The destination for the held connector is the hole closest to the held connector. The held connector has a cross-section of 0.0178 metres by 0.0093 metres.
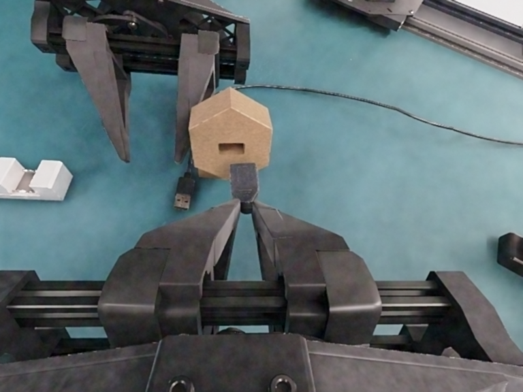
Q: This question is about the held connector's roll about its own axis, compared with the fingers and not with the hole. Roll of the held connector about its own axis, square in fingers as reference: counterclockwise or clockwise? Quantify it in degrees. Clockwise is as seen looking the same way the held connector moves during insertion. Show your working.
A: Across its leading end, its midline runs from (229, 167) to (255, 166)
Square in the fingers, that would run from (229, 167) to (255, 166)
So it's rolled about 0°
Final answer: 0°
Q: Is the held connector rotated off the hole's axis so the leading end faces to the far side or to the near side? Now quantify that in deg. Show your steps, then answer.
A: Leading end at (242, 167)
30 mm back along its center line: (246, 204)
If it were straight, that would be at (245, 199)
The difference has a component of 5.5 px to the far side
At about 1.12 px/mm, that's 5.5 / 1.12 = 4.9 mm
Its back end leans asin(4.9 / 30) = 9° that way, so its leading end points to the near side
Final answer: near side, 9°
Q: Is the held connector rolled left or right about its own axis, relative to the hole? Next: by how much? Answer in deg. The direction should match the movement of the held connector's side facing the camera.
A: left, 1°
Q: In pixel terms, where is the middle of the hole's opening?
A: (231, 149)
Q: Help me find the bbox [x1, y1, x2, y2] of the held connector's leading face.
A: [229, 161, 256, 172]
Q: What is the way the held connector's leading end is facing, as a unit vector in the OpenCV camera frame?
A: [-0.10, -0.82, 0.56]
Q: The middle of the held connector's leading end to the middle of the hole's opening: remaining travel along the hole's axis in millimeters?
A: 17.6 mm
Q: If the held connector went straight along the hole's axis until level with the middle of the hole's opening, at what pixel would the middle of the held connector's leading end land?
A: (241, 151)
